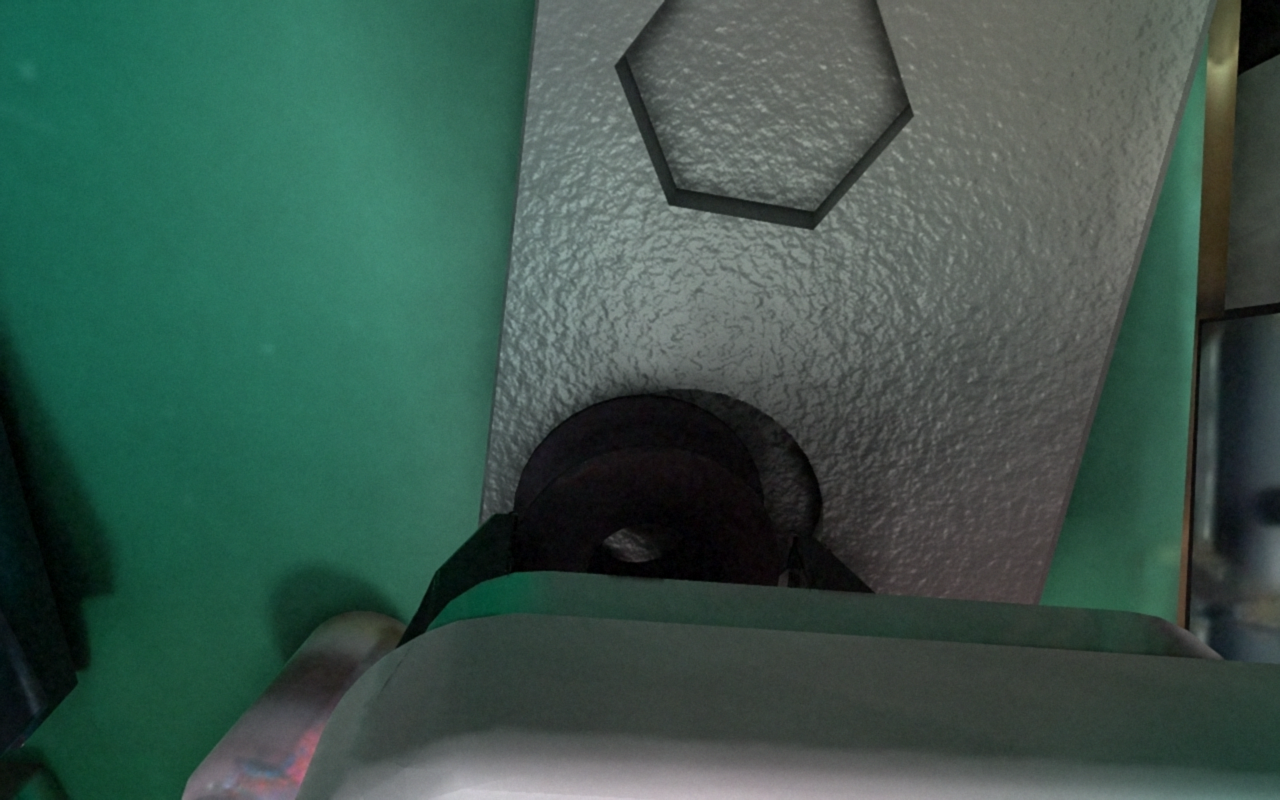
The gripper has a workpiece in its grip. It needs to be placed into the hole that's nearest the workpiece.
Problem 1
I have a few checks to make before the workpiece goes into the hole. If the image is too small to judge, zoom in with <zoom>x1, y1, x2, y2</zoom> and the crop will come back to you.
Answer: <zoom>360, 210, 900, 750</zoom>
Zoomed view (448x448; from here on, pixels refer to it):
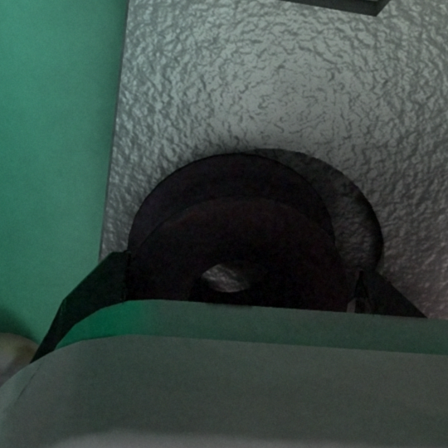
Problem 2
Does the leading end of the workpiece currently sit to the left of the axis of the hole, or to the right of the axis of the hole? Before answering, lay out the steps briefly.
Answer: Leading end at (231, 252), hole at (272, 255)
Gap along the axis ≈ 5.2 mm
Pushed straight in, it lands at (235, 238)
Its miss has a component of 40.0 px to the left
Scale that way ≈ 6.18 px/mm
Offset = 40.0 / 6.18 = 6.5 mm
=> Left
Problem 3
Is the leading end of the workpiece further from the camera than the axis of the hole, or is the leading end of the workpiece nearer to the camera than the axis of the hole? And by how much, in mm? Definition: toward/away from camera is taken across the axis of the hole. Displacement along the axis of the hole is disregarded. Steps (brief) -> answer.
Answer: Leading end at (231, 252), hole at (272, 255)
Gap along the axis ≈ 5.2 mm
Pushed straight in, it lands at (235, 238)
Its miss has a component of 7.5 px nearer to the camera
Scale that way ≈ 5.53 px/mm
Offset = 7.5 / 5.53 = 1.4 mm
=> 1.4 mm nearer
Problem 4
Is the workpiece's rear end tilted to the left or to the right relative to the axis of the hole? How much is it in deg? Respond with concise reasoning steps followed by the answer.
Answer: Leading end at (231, 252)
10 mm back along its center line: (236, 283)
If it were straight, that would be at (222, 281)
The difference has a component of 13.8 px to the right
At about 6.7 px/mm, that's 13.8 / 6.7 = 2.1 mm
Its rear end leans asin(2.1 / 10) = 12° that way, so its leading end points to the left
=> 12° right
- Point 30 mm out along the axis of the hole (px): (251, 352)
